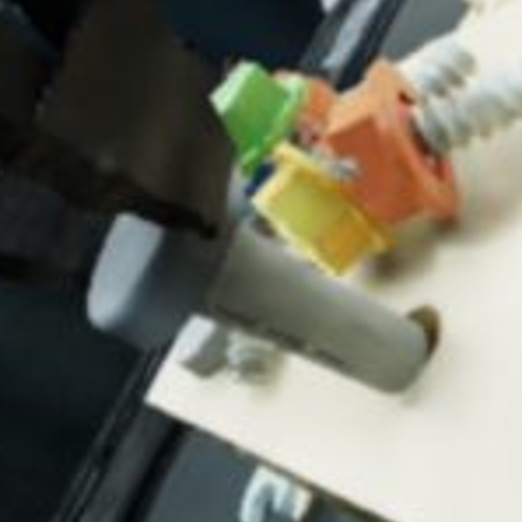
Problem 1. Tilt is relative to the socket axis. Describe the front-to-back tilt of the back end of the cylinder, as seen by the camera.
Leaning toward the camera
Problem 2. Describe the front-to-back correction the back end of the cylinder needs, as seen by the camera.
Leaning away from the camera
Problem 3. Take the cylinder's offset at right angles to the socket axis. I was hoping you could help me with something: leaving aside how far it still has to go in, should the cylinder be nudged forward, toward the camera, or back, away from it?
back
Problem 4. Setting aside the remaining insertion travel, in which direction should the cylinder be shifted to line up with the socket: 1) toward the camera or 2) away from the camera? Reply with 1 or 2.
2
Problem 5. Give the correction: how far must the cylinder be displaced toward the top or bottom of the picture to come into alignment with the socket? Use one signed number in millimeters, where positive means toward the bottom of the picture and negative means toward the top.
-3.1 mm
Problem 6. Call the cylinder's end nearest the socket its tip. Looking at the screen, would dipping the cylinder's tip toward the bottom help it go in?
Yes
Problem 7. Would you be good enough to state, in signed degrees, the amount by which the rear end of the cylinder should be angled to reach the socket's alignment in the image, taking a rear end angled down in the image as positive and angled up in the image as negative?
-4.8°
